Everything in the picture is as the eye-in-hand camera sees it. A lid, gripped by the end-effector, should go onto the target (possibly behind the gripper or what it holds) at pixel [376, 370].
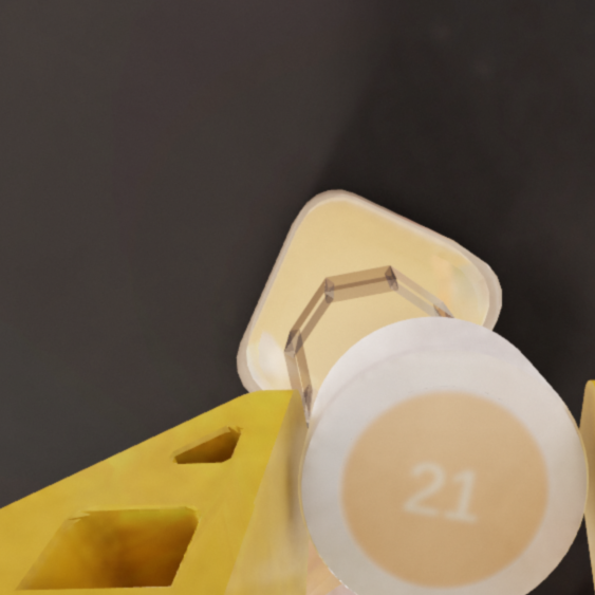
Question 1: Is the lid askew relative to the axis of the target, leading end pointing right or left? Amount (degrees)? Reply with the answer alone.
2° right
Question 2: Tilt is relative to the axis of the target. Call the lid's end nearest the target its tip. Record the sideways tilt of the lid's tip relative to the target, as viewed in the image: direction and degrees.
Right, 2°
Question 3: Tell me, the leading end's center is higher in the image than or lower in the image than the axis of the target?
lower
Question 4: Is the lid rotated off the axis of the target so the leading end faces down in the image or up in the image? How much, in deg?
1° down
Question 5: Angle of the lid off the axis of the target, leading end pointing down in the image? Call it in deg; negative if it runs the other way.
+1
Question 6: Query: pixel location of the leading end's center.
x=432, y=437
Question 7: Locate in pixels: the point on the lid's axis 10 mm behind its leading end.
x=438, y=463
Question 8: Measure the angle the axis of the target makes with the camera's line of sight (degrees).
13
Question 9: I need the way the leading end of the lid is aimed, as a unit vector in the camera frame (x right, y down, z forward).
[-0.03, -0.23, 0.97]
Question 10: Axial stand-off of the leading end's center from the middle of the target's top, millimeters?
Unclear from nearly end-on: probably 7 to 19 mm. A look from the side would settle it.
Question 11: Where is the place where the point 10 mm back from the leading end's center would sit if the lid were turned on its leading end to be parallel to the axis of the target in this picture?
x=441, y=465
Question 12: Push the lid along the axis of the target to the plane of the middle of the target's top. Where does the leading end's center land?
x=424, y=416
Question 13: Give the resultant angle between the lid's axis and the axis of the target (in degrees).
2
